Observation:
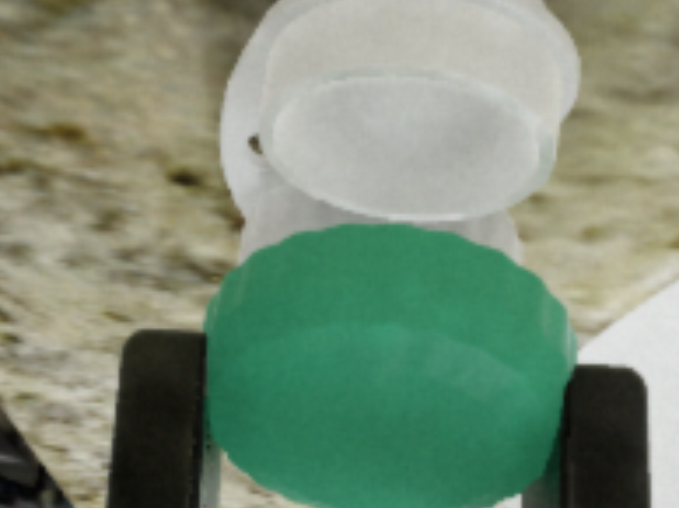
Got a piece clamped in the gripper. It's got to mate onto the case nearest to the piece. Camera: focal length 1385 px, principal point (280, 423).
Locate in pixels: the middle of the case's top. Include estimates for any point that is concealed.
(404, 152)
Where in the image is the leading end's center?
(388, 347)
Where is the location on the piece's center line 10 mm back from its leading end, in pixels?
(378, 444)
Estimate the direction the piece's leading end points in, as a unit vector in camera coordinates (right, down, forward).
[0.13, -0.82, 0.56]
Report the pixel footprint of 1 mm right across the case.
11.1
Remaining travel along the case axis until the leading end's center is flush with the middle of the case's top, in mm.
19.1 mm
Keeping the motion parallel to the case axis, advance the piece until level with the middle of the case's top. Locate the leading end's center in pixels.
(411, 152)
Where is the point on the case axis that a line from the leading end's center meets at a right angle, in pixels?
(380, 347)
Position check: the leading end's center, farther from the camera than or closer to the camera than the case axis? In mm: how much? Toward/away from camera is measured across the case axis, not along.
closer, 0.1 mm
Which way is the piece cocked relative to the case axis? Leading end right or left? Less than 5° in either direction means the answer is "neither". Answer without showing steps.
neither
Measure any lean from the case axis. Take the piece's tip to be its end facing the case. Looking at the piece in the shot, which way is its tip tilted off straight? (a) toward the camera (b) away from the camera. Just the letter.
b
